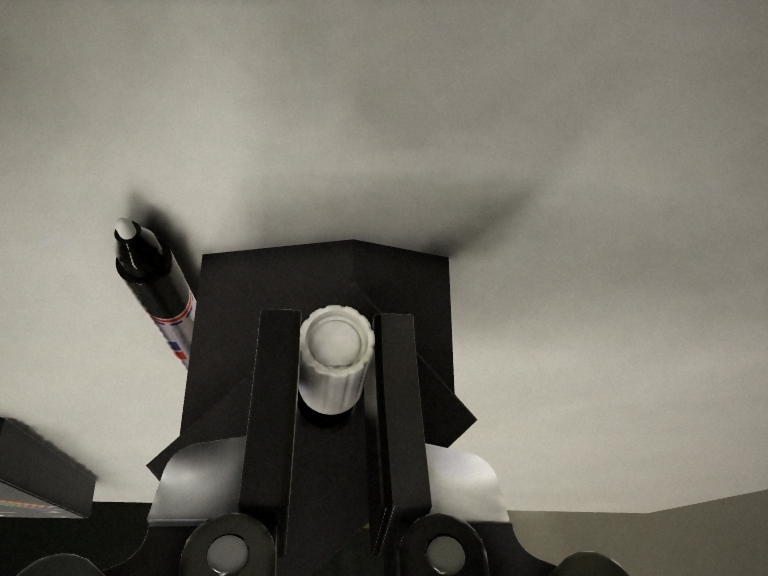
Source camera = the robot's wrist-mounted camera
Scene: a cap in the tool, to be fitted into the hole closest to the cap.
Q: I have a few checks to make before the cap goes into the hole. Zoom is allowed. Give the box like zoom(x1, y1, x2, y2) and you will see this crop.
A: zoom(250, 270, 440, 460)
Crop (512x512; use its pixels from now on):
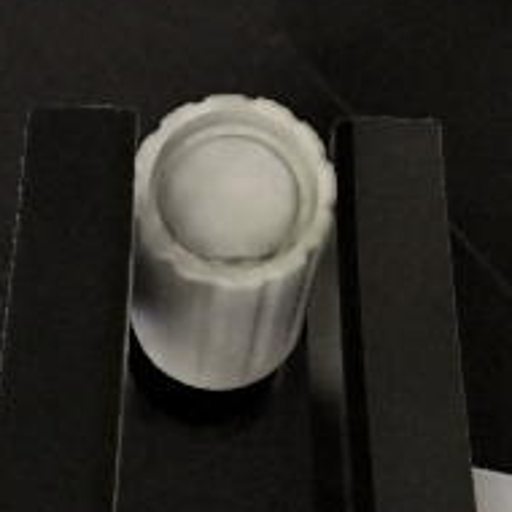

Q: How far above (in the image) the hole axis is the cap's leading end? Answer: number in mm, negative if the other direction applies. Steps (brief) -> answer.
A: Leading end at x=218, y=304, hole at x=200, y=356
Gap along the axis ≈ 12.0 mm
Pushed straight in, it lands at x=219, y=300
Its miss has a component of 55.7 px up in the image
Scale that way ≈ 12.22 px/mm
Offset = 55.7 / 12.22 = 4.6 mm
So: +4.6

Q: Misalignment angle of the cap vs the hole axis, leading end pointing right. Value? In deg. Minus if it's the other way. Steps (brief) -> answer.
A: Leading end at x=218, y=304
20 mm back along its center line: x=229, y=224
If it were straight, that would be at x=214, y=310
The difference has a component of 13.6 px right
At about 15.24 px/mm, that's 13.6 / 15.24 = 0.9 mm
Its tail end leans asin(0.9 / 20) = 3° that way, so its leading end points left
So: -3

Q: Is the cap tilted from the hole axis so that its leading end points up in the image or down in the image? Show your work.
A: Leading end at x=218, y=304
20 mm back along its center line: x=229, y=224
If it were straight, that would be at x=214, y=310
The difference has a component of 86.2 px up in the image
At about 15.3 px/mm, that's 86.2 / 15.3 = 5.6 mm
Its tail end leans asin(5.6 / 20) = 16° that way, so its leading end points down in the image
So: Down
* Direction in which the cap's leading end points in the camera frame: [-0.11, 0.39, 0.91]
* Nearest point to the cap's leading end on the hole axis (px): x=196, y=364
